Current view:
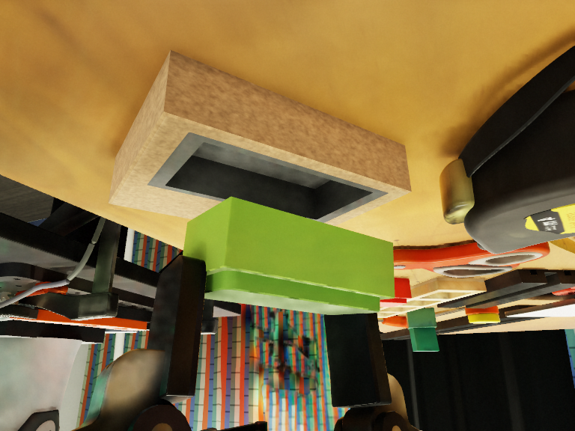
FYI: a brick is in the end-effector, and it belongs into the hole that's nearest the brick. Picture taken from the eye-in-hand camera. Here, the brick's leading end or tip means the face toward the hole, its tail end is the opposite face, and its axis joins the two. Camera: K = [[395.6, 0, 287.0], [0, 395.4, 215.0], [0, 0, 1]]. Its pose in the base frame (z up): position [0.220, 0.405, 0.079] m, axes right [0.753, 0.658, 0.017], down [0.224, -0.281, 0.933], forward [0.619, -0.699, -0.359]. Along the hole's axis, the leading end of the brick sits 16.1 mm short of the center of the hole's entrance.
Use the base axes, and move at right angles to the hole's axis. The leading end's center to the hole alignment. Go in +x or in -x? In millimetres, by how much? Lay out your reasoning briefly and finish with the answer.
Move right ≈ -7.2 mm, along [0.76, 0.65, 0.00]
Move away from the camera ≈ -0.5 mm, along [0.65, -0.76, 0.00]
x: -7.2 × 0.76 + -0.5 × 0.65 = -5.8 mm
=> 5.8 mm -x
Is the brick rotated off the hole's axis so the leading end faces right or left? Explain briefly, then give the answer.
Leading end at (293, 232)
20 mm back along its center line: (289, 291)
If it were straight, that would be at (294, 291)
The difference has a component of 4.8 px left
At about 3.09 px/mm, that's 4.8 / 3.09 = 1.6 mm
Its tail end leans asin(1.6 / 20) = 5° that way, so its leading end points right
=> Right
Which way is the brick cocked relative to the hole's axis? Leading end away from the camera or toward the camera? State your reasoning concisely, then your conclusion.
Leading end at (293, 232)
20 mm back along its center line: (289, 291)
If it were straight, that would be at (294, 291)
The difference has a component of 0.3 px away from the camera
At about 0.56 px/mm, that's 0.3 / 0.56 = 0.5 mm
Its tail end leans asin(0.5 / 20) = 1° that way, so its leading end points toward the camera
=> Toward
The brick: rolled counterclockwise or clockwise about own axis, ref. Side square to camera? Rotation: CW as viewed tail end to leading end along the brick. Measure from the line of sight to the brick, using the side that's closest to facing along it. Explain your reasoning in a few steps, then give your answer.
Across its leading end, its midline runs from (206, 209) to (361, 250)
Square to the camera, that would run from (200, 227) to (387, 238)
So it's rolled about 34° clockwise
=> Clockwise
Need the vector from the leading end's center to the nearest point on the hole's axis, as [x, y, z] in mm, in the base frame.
[-5.8, -4.3, 0.0]
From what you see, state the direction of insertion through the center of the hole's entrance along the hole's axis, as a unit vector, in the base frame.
[0.00, 0.00, -1.00]
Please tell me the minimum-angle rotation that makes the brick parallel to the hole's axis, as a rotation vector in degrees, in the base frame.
[-4, 2, 0]
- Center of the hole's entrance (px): (272, 189)
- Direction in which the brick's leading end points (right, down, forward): [0.06, -0.94, 0.33]
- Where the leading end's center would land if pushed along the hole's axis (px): (292, 189)
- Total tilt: 5 degrees
